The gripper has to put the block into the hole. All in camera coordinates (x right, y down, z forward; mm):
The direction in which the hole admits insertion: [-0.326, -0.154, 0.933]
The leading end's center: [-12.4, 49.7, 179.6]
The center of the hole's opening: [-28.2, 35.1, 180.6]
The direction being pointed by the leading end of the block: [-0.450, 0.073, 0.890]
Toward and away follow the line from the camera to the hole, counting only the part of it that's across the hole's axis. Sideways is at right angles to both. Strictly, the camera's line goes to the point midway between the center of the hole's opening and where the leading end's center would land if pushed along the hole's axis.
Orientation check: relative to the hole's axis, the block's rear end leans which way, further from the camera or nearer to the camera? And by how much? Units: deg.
8° nearer
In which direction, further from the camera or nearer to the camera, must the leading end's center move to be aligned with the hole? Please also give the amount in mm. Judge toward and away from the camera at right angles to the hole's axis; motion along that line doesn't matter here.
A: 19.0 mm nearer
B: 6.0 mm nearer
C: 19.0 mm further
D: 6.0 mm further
A
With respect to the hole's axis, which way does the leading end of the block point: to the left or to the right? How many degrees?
13° left
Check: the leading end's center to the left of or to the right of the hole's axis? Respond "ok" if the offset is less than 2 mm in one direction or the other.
Right
